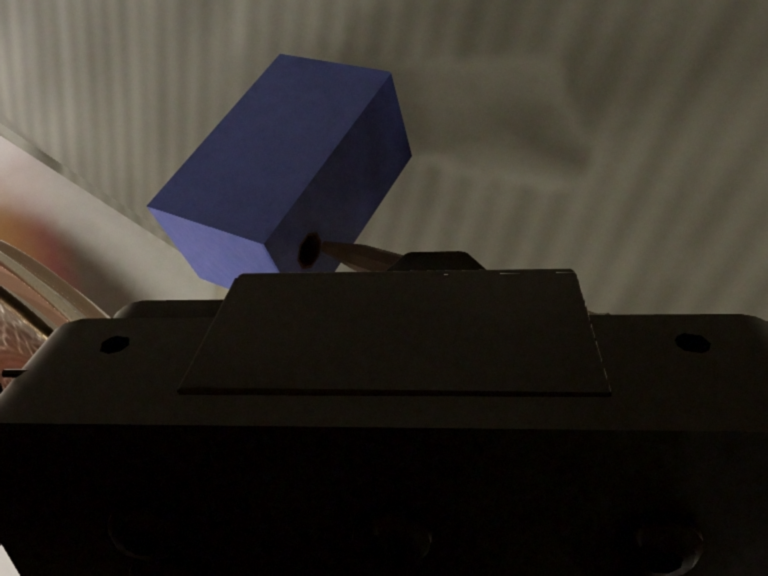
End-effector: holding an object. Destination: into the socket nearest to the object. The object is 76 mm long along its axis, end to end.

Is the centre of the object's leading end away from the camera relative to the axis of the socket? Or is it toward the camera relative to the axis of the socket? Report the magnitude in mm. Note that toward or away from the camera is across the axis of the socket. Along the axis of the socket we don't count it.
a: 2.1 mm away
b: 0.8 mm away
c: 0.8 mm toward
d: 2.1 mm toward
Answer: a
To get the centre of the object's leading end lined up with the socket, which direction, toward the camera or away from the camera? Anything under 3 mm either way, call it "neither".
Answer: neither
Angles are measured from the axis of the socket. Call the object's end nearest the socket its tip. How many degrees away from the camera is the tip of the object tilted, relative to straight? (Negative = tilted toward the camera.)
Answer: 6.4°
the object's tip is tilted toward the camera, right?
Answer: no
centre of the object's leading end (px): (323, 246)
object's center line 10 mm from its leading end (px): (353, 255)
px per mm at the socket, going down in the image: 3.9
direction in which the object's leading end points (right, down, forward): [-0.80, -0.27, 0.54]
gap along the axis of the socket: 2.4 mm
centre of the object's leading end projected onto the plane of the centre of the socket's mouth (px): (316, 243)
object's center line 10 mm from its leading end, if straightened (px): (355, 256)
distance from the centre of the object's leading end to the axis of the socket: 3.1 mm
